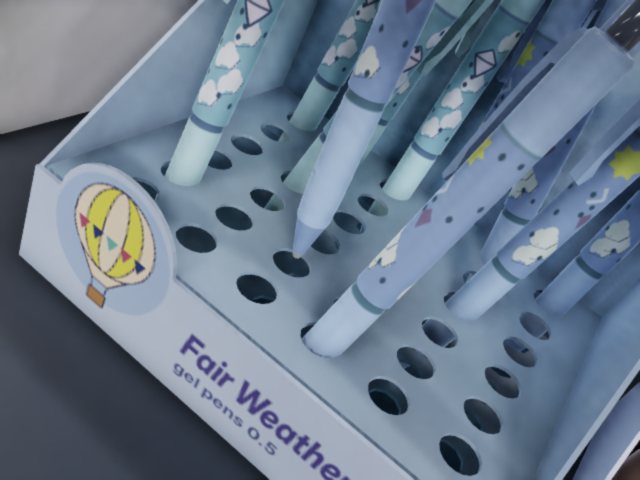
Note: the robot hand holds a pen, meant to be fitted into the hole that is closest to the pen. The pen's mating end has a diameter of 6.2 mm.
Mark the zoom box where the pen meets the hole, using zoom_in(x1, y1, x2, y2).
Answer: zoom_in(210, 160, 360, 310)
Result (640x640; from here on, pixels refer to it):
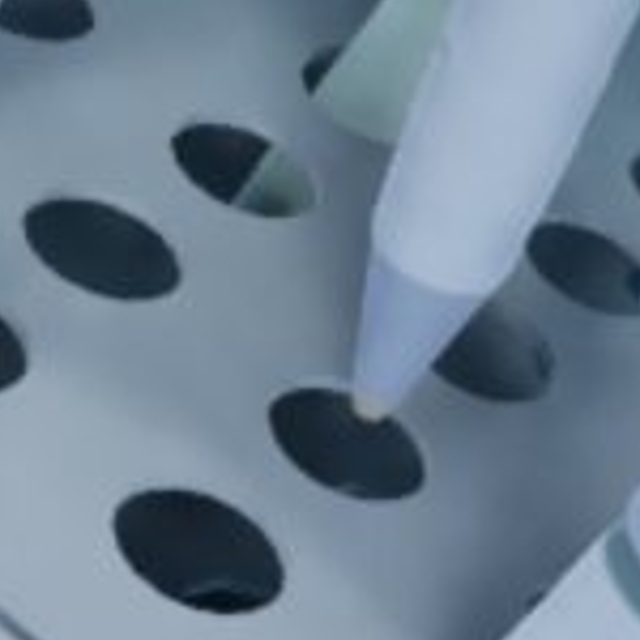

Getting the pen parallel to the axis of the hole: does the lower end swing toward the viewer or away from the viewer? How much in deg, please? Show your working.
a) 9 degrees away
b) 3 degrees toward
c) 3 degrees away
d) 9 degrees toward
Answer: If it were straight, the pen would be seen about 53° from end-on
It's seen about 56° from end-on
Its upper end leans 56 - 53 = 3° away from the viewer, so its lower end points toward the viewer
Answer: c

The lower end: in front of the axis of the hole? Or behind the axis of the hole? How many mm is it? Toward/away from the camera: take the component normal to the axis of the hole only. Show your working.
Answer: Lower end at (368, 410), hole at (350, 438)
Gap along the axis ≈ 3.1 mm
Pushed straight in, it lands at (351, 443)
Its miss has a component of 3.2 px toward the viewer
Scale that way ≈ 9.23 px/mm
Offset = 3.2 / 9.23 = 0.3 mm
Answer: 0.3 mm in front
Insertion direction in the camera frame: [-0.37, 0.73, 0.58]
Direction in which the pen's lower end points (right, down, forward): [-0.35, 0.77, 0.53]
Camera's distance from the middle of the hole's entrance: 19.8 cm
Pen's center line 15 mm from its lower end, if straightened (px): (451, 240)
